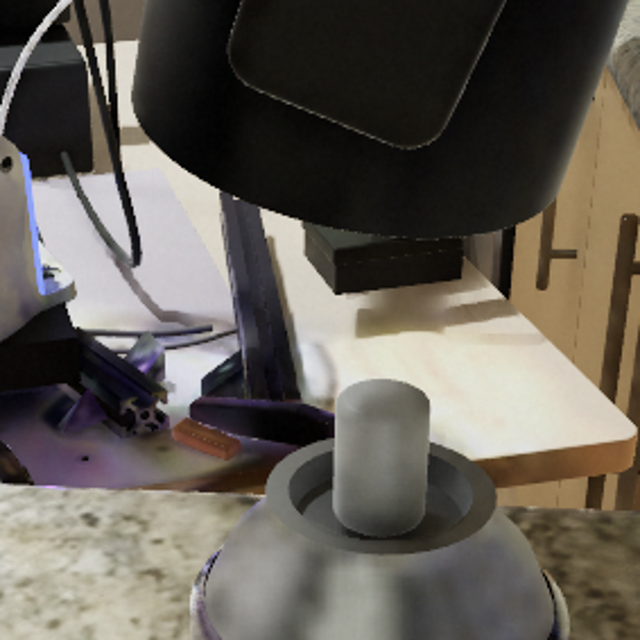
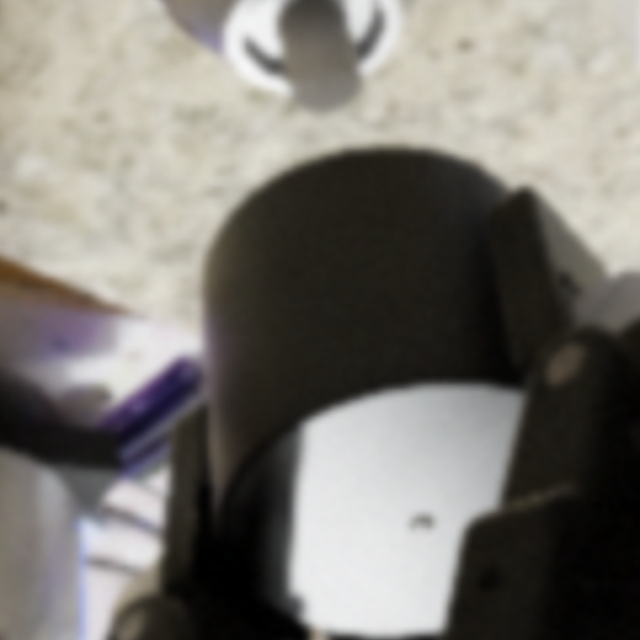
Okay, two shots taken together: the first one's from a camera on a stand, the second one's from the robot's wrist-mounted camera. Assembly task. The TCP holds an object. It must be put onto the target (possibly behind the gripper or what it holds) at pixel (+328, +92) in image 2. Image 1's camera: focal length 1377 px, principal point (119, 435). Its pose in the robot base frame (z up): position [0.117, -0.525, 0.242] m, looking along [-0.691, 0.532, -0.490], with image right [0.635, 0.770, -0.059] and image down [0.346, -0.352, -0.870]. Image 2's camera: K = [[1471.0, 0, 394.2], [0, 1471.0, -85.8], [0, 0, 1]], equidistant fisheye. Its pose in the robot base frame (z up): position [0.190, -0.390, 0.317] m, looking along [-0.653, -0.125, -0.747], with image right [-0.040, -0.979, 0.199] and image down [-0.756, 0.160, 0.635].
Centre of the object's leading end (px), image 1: (345, 126)
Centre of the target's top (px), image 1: (383, 396)
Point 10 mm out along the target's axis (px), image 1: (386, 324)
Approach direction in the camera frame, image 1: [0.06, 0.87, 0.49]
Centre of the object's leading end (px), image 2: (373, 284)
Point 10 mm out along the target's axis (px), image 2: (338, 138)
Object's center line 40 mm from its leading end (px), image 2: (412, 482)
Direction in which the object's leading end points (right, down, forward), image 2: [-0.14, -0.44, 0.89]
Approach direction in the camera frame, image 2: [-0.20, -0.63, 0.75]
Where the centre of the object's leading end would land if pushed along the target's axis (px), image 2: (334, 119)
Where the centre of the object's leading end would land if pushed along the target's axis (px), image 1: (340, 380)
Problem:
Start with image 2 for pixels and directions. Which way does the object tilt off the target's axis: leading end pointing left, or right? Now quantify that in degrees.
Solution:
Right, 2°
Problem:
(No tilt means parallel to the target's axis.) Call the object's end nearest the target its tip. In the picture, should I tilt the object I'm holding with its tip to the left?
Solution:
Yes
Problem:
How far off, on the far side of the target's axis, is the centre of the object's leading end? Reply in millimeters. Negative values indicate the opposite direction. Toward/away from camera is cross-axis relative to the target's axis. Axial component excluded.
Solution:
+6.8
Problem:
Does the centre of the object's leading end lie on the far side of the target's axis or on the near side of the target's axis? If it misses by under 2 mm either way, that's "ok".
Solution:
Far side
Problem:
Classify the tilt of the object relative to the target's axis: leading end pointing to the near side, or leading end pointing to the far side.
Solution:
Far side
